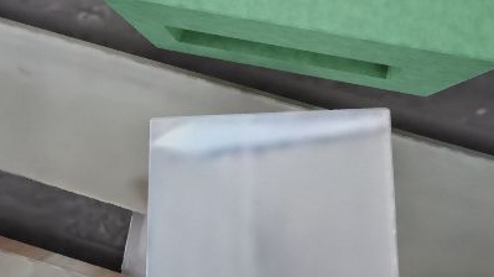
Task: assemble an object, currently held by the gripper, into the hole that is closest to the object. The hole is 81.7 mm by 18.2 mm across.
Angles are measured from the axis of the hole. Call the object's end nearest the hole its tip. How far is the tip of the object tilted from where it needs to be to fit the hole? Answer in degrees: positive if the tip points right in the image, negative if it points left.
-13°
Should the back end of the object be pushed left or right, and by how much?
Left, 13°
